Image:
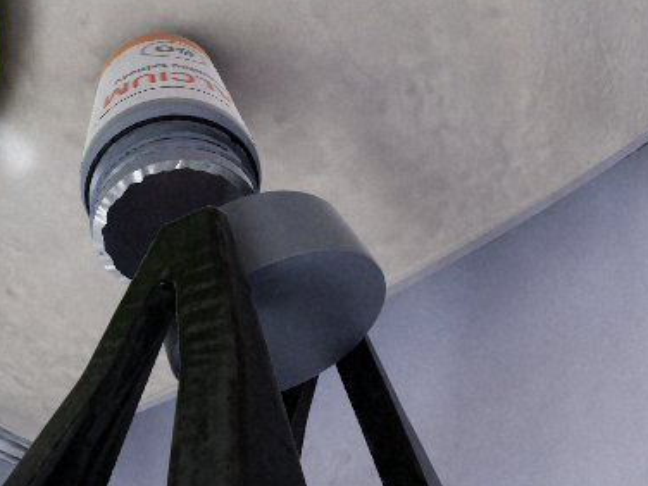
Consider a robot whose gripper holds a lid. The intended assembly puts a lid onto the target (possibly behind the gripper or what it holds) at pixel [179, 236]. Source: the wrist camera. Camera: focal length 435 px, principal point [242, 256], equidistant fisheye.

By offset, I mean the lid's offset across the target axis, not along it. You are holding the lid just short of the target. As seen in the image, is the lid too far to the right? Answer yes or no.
Yes
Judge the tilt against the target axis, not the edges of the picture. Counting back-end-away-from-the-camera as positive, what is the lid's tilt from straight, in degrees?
3 degrees
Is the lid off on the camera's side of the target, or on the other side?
the other side
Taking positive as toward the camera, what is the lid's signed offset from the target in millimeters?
-9.5 mm
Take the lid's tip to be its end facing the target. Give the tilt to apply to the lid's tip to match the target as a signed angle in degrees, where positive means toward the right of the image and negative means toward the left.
+7°
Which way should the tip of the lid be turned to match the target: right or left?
Right
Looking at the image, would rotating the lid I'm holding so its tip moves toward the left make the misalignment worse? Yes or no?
Yes
